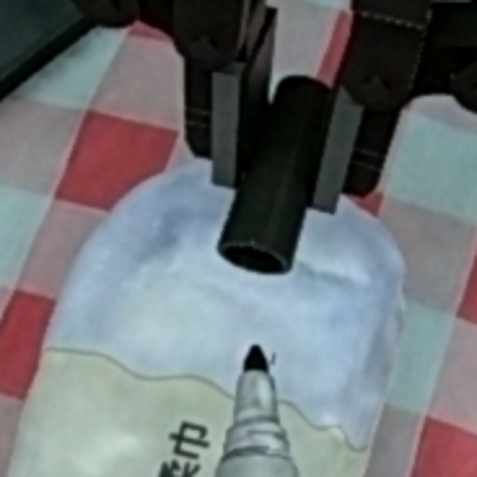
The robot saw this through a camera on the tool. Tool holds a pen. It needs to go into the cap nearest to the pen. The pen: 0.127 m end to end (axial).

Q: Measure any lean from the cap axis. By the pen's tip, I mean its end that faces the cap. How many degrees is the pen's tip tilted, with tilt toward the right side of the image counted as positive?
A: -14°
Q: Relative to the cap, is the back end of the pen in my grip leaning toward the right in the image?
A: Yes
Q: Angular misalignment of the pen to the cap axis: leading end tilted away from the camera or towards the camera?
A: away
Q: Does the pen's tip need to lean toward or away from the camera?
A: It needs to lean toward the camera.
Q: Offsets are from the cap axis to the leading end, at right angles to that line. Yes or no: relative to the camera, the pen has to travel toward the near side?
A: No
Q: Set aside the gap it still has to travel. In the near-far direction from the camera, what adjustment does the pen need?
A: Move it farther from the camera.
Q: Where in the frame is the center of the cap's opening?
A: (253, 259)
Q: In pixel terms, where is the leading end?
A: (255, 345)
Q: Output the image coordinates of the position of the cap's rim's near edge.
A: (256, 248)
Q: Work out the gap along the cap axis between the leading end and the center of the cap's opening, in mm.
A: 20 mm
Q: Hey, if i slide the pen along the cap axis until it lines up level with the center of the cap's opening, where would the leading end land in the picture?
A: (281, 257)
